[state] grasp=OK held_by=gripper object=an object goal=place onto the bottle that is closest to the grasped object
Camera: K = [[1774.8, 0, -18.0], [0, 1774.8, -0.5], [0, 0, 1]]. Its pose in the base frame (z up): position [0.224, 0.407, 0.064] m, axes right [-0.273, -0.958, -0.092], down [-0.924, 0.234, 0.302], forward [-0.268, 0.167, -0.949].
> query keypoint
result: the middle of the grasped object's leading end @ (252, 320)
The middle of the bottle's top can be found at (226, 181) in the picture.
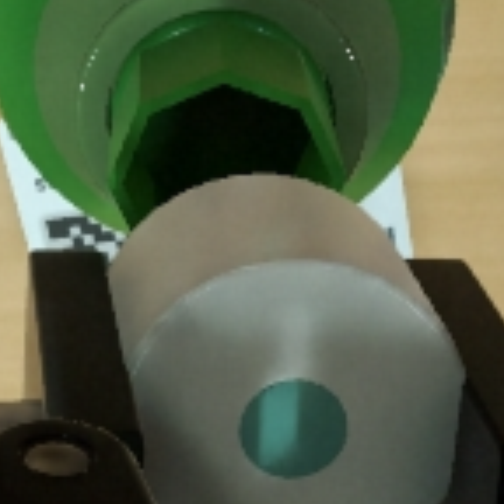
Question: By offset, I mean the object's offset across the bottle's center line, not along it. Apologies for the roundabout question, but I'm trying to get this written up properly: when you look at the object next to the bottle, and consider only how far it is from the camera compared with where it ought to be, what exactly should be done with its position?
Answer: Move it closer to the camera

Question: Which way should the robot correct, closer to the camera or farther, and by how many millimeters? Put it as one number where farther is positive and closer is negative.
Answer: -5.1 mm

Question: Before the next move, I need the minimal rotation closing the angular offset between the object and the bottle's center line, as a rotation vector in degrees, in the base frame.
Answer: [-7, -1, 0]

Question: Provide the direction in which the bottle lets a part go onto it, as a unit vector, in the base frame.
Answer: [0.00, 0.00, -1.00]

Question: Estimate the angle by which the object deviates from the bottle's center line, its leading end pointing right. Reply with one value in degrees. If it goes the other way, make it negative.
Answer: -6.5

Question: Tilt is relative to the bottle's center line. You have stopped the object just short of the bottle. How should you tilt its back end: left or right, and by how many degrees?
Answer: Left, 6.5°

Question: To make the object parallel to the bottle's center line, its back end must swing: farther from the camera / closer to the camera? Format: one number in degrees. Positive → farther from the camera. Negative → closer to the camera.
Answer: 1.6
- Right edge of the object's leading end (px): (411, 299)
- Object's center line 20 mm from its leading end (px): (292, 425)
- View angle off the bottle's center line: 23.5°
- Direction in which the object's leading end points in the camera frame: [-0.02, -0.26, 0.96]

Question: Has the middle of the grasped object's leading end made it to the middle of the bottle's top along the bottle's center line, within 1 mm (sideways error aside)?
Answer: No
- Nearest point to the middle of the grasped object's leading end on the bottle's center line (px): (235, 272)
